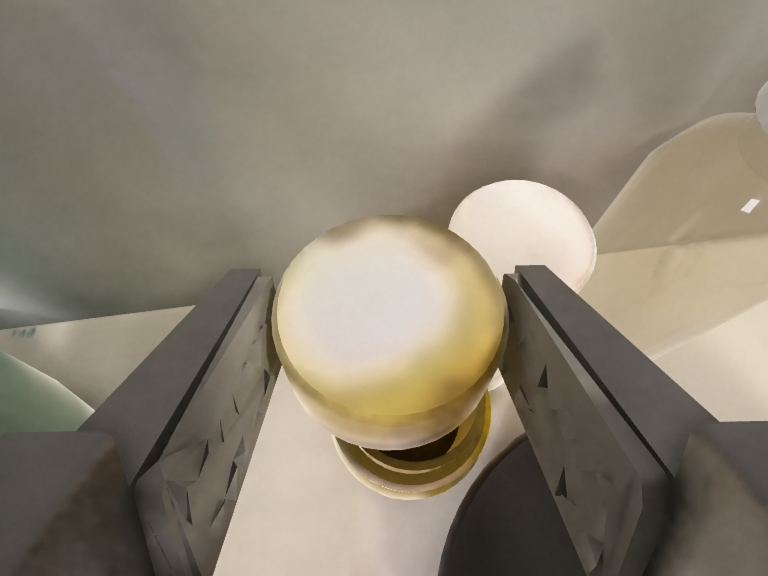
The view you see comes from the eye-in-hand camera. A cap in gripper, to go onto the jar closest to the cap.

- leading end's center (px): [388, 346]
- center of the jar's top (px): [413, 393]
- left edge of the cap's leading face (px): [286, 346]
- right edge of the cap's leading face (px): [490, 346]
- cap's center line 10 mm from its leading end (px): [389, 317]
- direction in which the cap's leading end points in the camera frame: [-0.01, 0.51, 0.86]

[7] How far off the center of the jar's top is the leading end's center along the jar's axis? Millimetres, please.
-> Unclear from nearly end-on: probably 9 to 20 mm. A look from the side would settle it.
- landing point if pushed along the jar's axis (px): [388, 370]

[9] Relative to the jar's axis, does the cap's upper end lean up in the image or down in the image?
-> up

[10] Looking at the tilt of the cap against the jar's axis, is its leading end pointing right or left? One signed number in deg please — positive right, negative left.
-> -1.0

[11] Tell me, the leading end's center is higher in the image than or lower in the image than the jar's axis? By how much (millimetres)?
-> 4 mm higher

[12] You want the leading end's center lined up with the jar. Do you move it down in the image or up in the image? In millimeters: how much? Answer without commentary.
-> 4 mm down
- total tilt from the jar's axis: 6.0°
